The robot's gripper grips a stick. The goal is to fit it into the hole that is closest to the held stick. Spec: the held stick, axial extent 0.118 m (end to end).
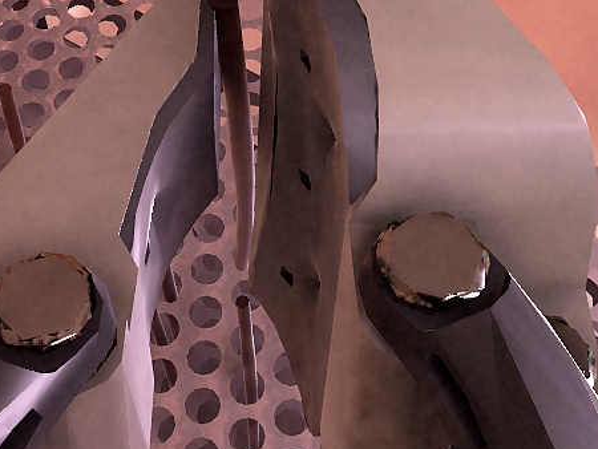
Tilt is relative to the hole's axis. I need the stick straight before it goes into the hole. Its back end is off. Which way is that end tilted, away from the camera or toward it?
Toward the camera.
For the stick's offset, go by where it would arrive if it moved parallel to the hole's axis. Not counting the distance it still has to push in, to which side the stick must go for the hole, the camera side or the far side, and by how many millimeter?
To the far side, 1.6 mm.
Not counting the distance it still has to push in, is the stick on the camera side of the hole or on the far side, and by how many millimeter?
On the camera side, 1.6 mm.
